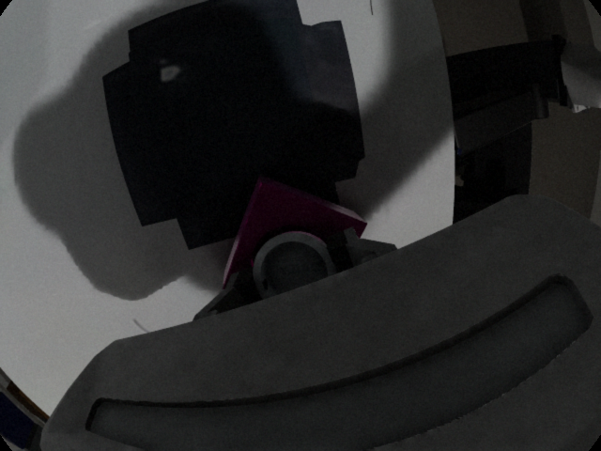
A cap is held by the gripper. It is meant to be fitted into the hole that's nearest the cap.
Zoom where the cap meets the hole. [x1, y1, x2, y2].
[210, 190, 350, 330]
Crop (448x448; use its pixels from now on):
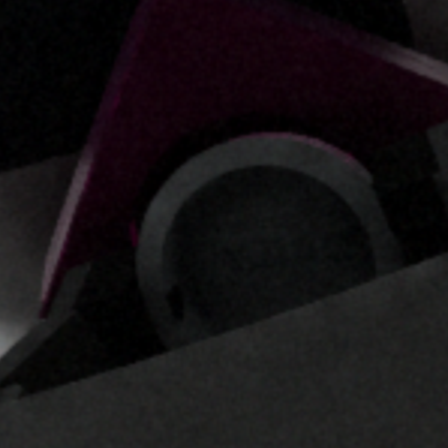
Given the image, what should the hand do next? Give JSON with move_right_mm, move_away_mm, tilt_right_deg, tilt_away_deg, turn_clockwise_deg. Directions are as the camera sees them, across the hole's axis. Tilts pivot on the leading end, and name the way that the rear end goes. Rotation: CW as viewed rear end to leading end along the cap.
{"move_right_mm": -4.2, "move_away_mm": -1.2, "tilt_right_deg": 13, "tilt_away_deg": 24, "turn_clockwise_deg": 0}
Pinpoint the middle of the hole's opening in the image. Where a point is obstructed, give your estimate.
[253, 227]
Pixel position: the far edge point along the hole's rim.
[284, 318]
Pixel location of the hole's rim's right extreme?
[368, 188]
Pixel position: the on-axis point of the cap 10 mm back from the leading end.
[276, 260]
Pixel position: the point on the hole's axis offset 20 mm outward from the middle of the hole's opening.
[272, 290]
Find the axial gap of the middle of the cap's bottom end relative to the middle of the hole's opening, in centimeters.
0.8
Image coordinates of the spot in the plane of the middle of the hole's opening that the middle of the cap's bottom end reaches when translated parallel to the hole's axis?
[277, 225]
